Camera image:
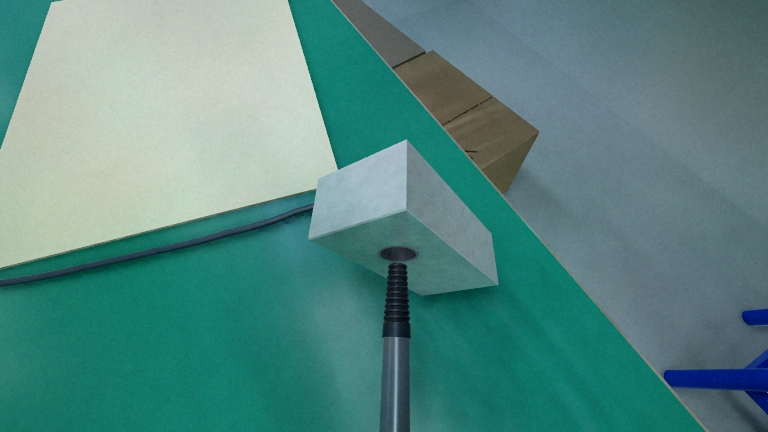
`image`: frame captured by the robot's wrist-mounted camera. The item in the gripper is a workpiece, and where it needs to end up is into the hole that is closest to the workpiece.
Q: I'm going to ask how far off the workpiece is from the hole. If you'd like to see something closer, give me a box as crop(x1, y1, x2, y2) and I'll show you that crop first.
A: crop(310, 180, 470, 340)
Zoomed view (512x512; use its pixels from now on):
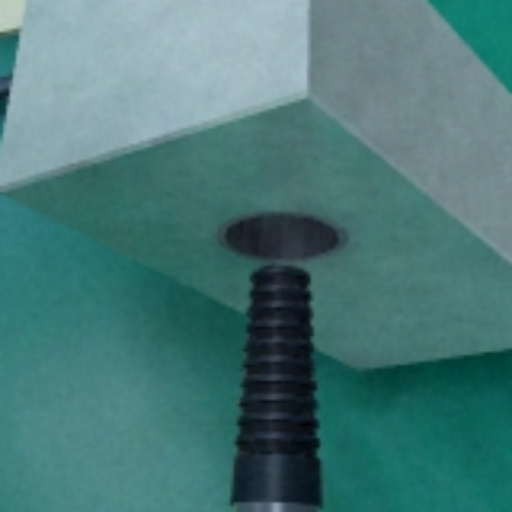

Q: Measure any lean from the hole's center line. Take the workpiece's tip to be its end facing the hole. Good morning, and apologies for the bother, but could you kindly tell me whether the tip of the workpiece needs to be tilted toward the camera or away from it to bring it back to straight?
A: Away

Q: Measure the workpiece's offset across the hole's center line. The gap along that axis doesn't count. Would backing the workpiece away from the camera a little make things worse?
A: No

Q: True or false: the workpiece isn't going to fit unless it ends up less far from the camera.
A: False

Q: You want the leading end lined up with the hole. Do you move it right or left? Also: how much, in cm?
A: 0.0 cm

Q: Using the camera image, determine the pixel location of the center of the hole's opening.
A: (281, 238)

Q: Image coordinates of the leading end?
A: (280, 270)

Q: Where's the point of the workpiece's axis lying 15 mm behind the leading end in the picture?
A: (278, 378)

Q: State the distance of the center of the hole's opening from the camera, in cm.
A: 15.3 cm

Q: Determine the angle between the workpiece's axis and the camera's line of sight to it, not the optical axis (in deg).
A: 73

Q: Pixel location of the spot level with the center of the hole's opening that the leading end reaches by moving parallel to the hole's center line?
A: (281, 219)
